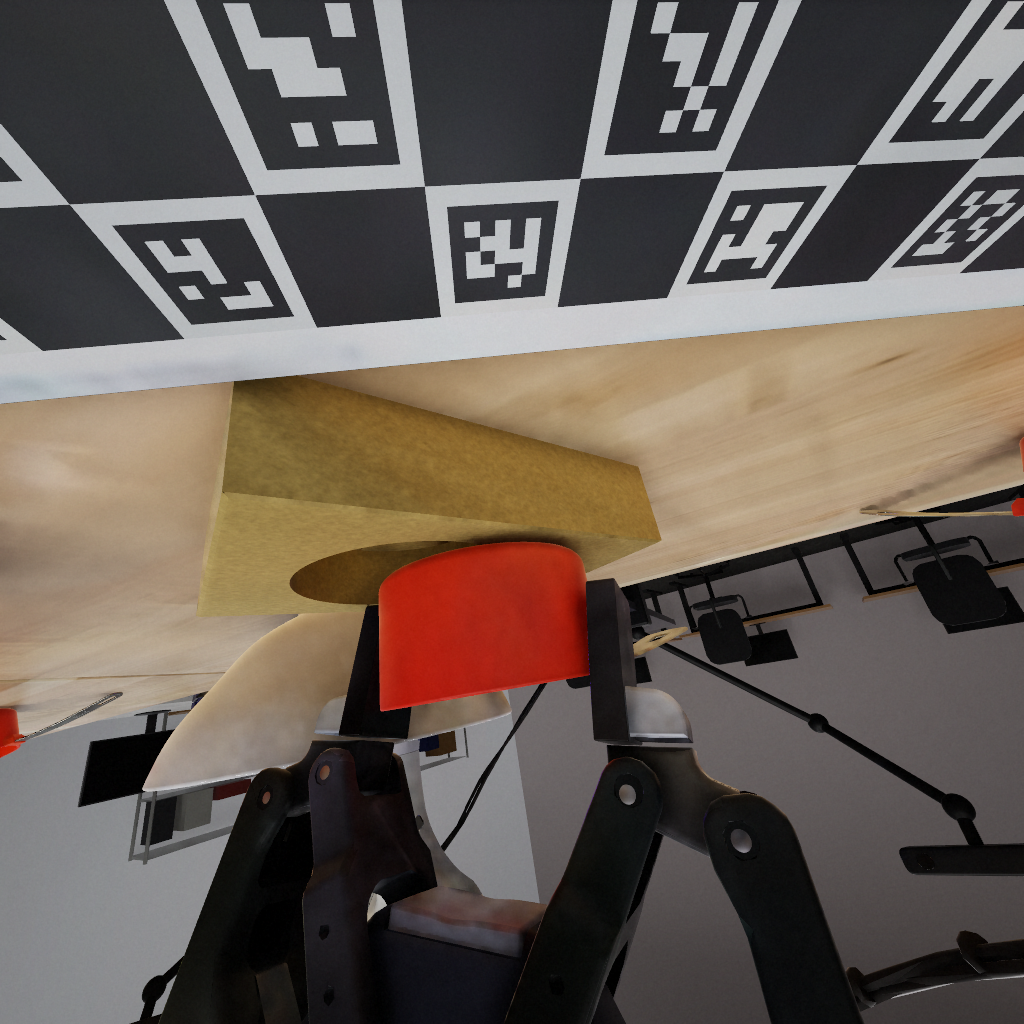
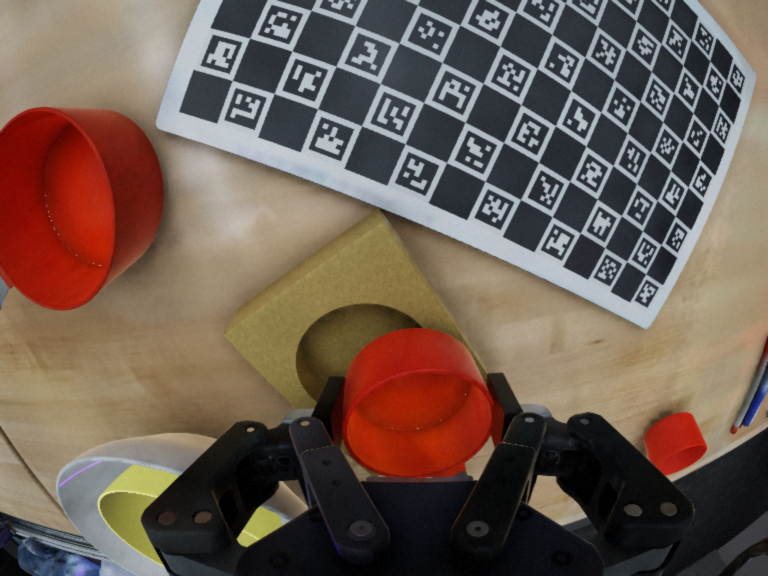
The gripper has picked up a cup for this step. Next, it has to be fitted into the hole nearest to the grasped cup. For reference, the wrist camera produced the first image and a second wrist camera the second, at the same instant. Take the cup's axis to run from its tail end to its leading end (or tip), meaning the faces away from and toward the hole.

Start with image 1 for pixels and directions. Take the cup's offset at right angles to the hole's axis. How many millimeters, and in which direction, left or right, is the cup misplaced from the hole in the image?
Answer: 23 mm, right

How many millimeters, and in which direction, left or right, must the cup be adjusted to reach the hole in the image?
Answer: 23 mm, left

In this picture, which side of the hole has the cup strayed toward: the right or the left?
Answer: It has strayed toward the right.
